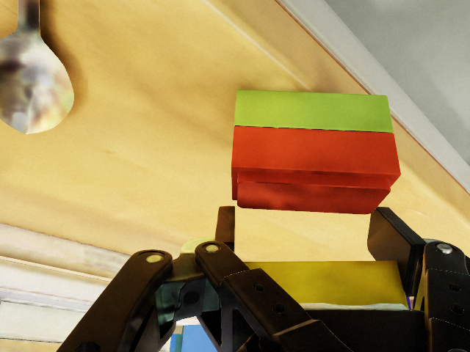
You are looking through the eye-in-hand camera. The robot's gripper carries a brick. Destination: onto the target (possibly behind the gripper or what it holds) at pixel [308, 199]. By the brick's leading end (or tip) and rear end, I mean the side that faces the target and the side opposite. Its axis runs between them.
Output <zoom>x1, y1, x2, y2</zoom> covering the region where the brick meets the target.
<zoom>210, 92, 470, 352</zoom>
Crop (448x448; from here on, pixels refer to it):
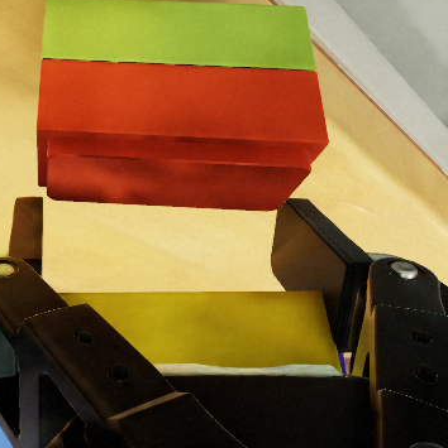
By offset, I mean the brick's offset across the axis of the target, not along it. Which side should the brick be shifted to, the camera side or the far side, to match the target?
The camera side, 16 mm.
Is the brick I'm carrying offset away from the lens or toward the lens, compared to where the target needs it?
It's offset away from the lens.
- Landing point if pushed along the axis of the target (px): [163, 211]
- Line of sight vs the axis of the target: 66 degrees
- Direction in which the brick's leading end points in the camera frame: [-0.01, -0.88, 0.48]
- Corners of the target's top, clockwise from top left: [46, 154], [318, 167], [277, 213], [46, 201]
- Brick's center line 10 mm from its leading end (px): [171, 351]
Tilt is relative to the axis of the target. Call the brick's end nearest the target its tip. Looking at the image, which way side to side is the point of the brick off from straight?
Left
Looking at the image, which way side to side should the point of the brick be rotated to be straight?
Right
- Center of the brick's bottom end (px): [166, 309]
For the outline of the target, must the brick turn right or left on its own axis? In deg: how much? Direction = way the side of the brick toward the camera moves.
Left, 1 degree
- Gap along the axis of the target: 25 mm
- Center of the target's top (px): [170, 185]
